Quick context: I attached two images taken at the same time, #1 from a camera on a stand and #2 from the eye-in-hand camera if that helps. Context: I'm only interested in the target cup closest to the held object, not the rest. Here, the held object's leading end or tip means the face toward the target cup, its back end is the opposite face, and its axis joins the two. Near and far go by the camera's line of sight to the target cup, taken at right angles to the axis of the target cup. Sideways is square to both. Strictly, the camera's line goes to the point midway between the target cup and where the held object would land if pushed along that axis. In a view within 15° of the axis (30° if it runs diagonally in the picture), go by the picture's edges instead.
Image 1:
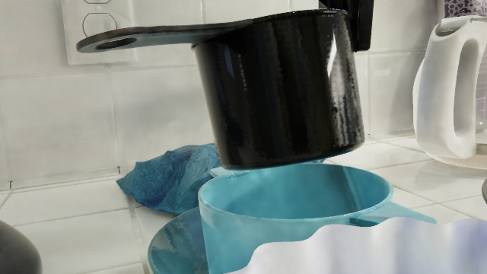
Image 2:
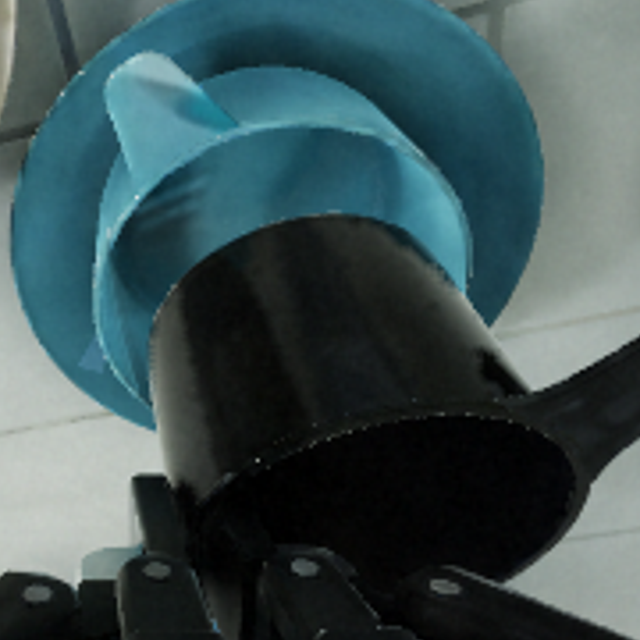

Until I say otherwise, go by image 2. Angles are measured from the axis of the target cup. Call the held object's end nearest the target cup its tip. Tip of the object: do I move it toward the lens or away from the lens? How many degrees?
Away from the lens, 9.8°
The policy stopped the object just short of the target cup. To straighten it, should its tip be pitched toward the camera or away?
Its tip should be pitched away from the camera.
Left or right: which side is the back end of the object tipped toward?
Right
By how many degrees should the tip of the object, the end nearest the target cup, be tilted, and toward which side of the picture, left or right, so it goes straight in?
2.4° to the right
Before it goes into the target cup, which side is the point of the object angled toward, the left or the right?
It's angled toward the left.
